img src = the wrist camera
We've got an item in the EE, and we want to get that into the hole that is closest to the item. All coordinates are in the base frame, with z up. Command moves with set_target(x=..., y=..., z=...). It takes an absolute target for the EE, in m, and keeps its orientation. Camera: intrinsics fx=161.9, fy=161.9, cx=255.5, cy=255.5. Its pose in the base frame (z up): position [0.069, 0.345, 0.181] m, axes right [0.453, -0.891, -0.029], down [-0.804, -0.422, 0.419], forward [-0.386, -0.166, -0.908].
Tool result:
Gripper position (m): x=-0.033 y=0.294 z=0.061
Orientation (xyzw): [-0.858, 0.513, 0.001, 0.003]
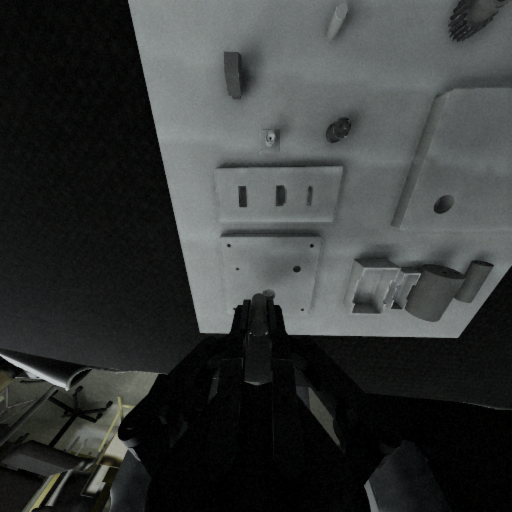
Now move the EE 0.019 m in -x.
set_target(x=-0.052, y=0.294, z=0.061)
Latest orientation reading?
[-0.858, 0.513, 0.001, 0.003]
